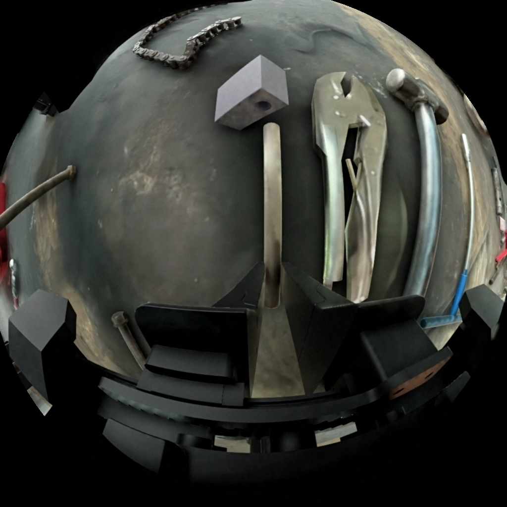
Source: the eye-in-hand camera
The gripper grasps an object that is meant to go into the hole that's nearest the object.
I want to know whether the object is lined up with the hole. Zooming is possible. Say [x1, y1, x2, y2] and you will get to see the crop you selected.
[210, 80, 320, 190]
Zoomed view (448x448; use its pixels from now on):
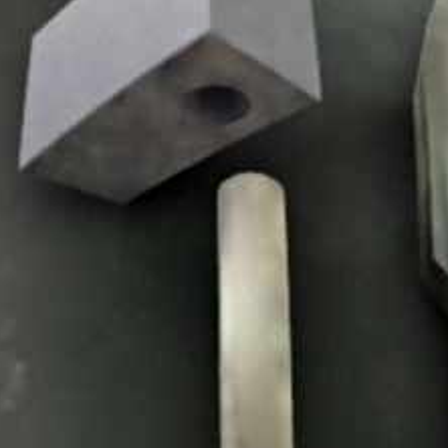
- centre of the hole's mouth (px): (215, 105)
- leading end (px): (250, 185)
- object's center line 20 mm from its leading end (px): (253, 294)
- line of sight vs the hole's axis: 52°
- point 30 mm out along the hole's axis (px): (218, 264)
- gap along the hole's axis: 12 mm
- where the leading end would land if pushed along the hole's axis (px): (248, 126)
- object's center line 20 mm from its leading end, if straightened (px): (253, 294)
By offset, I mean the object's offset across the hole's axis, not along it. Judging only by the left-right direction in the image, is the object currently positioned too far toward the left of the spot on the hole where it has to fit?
No
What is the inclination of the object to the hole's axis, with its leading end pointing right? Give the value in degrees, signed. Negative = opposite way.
0
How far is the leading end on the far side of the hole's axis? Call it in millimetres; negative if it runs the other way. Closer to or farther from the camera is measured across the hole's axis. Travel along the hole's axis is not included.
6
